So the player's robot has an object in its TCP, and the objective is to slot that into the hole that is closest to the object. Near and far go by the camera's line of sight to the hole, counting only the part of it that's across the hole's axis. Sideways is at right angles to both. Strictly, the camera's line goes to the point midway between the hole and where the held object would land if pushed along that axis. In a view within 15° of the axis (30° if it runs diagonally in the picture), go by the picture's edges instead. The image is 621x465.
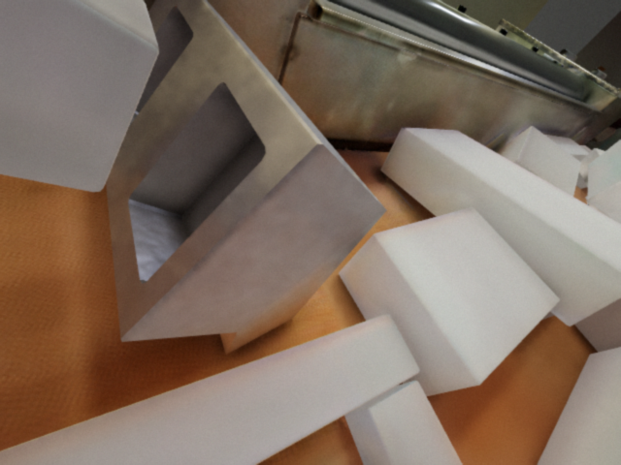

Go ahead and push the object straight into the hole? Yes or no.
No. Tilt the object's back end 9° up in the image and 5° closer to the camera, pivoting on its leading end. Roll it 3° counterclockwise, as seen from its back end. Shift the object 11.7 mm down in the image and 19.6 mm closer to the camera. Then push it straight in.

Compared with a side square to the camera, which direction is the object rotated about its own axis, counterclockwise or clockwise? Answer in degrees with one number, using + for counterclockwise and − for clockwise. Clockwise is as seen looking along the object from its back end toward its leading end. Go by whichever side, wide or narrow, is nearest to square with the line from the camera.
-27
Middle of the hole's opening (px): (182, 180)
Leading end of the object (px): (124, 102)
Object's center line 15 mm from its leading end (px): (47, 70)
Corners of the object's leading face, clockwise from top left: (147, 1), (163, 49), (102, 195), (100, 135)
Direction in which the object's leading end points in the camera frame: [0.66, 0.13, 0.74]
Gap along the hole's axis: 13.6 mm
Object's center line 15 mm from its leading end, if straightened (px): (51, 60)
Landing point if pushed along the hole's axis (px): (171, 129)
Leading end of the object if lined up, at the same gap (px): (129, 157)
